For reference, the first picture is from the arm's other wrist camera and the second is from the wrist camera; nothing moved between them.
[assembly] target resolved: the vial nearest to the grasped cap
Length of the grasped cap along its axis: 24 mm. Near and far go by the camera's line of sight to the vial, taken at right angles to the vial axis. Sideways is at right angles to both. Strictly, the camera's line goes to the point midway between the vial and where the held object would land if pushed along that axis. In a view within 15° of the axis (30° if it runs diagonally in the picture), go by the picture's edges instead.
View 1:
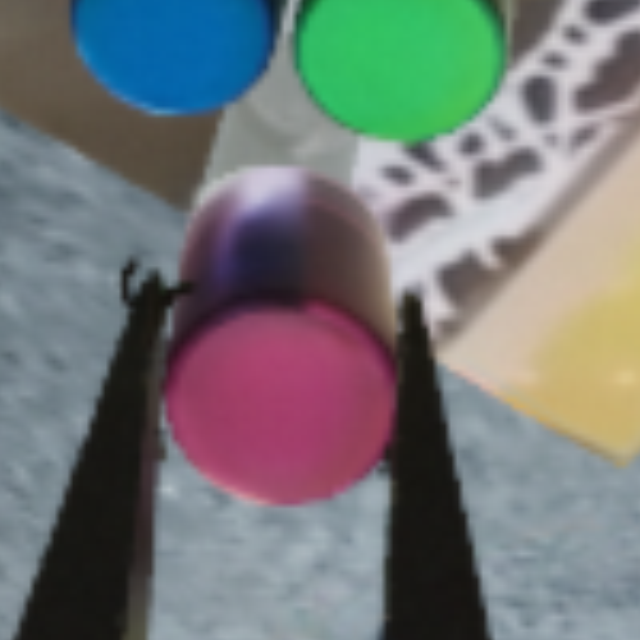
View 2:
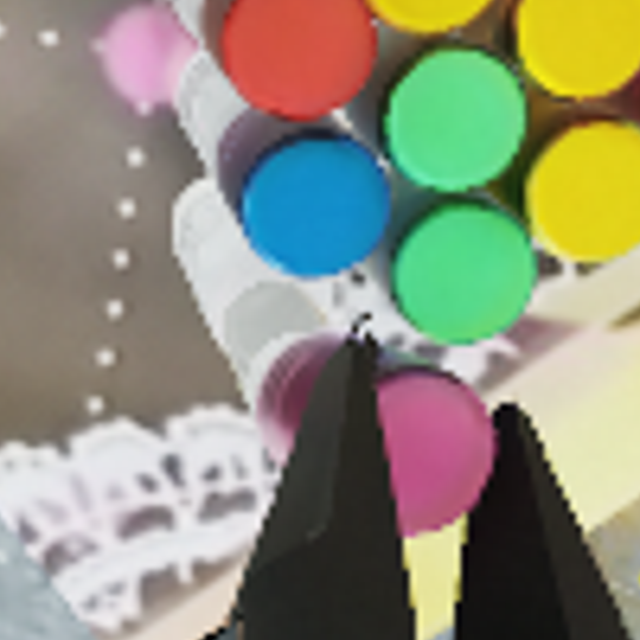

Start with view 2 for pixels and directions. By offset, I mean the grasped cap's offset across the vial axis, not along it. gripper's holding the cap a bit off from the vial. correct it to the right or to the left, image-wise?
to the left
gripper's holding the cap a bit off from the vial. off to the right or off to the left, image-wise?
to the right
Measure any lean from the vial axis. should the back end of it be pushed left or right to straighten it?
left
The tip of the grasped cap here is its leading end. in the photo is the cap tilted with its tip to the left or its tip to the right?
left
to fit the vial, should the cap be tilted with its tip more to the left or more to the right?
right
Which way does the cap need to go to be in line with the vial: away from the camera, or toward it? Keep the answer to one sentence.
It needs to go toward the camera.
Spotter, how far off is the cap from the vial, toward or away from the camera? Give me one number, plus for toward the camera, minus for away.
-1.4 mm
